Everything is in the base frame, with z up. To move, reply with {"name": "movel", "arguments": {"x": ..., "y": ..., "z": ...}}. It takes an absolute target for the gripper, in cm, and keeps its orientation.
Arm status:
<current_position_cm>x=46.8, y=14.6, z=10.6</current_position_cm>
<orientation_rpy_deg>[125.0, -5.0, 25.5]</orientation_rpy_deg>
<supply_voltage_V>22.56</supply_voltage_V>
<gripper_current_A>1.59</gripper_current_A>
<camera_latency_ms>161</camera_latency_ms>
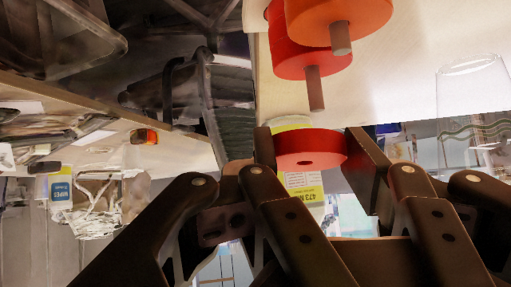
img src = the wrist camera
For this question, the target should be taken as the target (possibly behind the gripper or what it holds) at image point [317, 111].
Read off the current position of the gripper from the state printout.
x=46.8, y=14.6, z=10.6

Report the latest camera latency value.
161 ms
